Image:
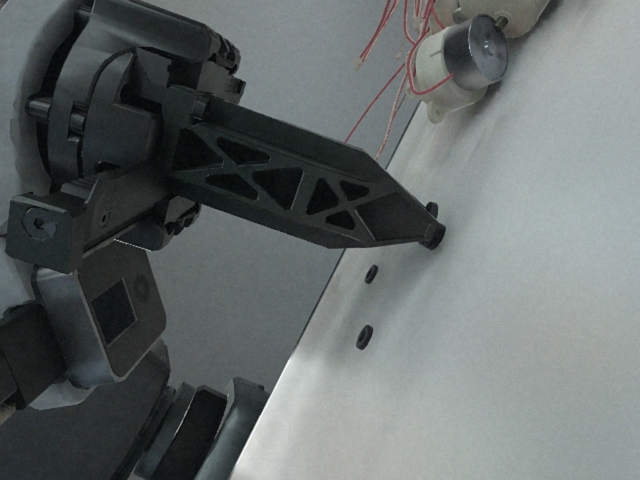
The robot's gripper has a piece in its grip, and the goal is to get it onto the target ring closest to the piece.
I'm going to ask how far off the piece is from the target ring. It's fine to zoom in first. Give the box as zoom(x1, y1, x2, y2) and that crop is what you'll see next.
zoom(390, 150, 490, 250)
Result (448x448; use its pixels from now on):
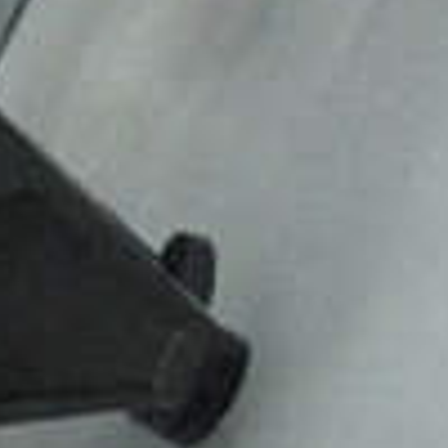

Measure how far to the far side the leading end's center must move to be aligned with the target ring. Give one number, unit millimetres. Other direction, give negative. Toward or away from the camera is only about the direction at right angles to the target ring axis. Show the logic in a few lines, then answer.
Leading end at (190, 304), target ring at (160, 364)
Gap along the axis ≈ 2.3 mm
Pushed straight on, it lands at (219, 320)
Its miss has a component of 28.0 px to the near side
Scale that way ≈ 4.19 px/mm
Offset = 28.0 / 4.19 = 6.7 mm
Answer: 6.7

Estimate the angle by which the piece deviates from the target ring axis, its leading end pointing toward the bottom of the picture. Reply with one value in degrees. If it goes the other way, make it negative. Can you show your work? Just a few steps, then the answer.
Leading end at (190, 304)
10 mm back along its center line: (52, 267)
If it were straight, that would be at (66, 235)
The difference has a component of 35.2 px toward the bottom of the picture
At about 14.7 px/mm, that's 35.2 / 14.7 = 2.4 mm
Its rear end leans asin(2.4 / 10) = 14° that way, so its leading end points toward the top of the picture
Answer: -14

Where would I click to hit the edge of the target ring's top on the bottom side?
(126, 421)

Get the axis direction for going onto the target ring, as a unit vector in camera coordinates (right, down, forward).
[0.88, 0.47, 0.09]

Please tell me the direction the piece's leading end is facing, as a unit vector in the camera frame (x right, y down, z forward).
[0.97, 0.25, 0.05]

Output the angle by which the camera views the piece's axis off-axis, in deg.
74
